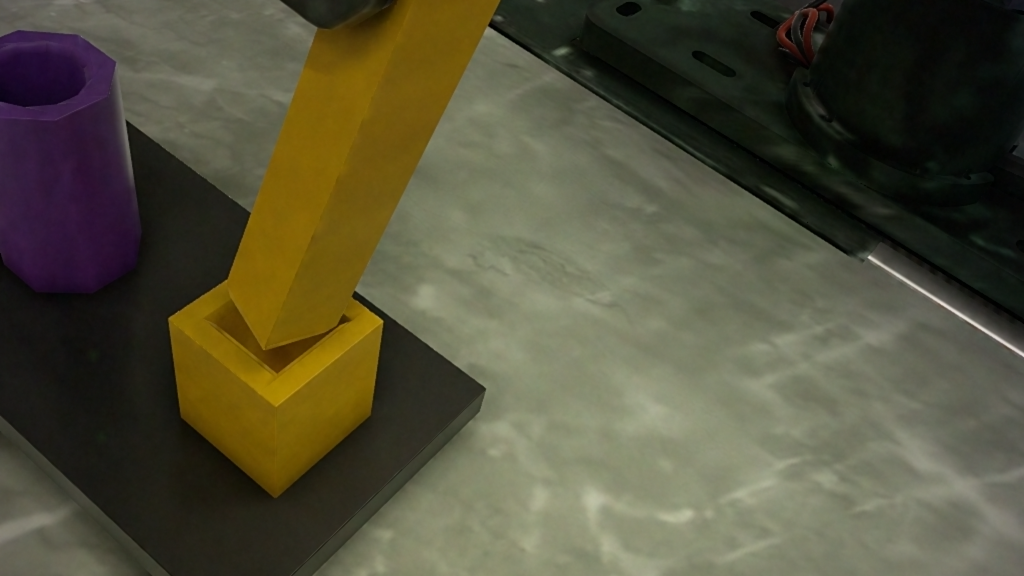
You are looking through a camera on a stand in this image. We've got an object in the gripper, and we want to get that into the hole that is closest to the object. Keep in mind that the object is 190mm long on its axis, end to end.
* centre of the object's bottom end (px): (278, 314)
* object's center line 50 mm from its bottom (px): (375, 88)
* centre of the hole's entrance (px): (278, 319)
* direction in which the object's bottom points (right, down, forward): [-0.43, 0.63, 0.65]
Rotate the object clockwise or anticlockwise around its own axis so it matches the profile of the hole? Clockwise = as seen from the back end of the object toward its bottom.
anticlockwise
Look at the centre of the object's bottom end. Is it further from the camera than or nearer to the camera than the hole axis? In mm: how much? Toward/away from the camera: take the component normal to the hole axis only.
nearer, 2.2 mm
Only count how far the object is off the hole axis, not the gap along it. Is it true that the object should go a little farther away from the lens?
Yes
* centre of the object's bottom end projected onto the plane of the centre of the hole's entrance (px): (277, 329)
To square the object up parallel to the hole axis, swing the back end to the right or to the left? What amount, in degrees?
left, 14.5 deg
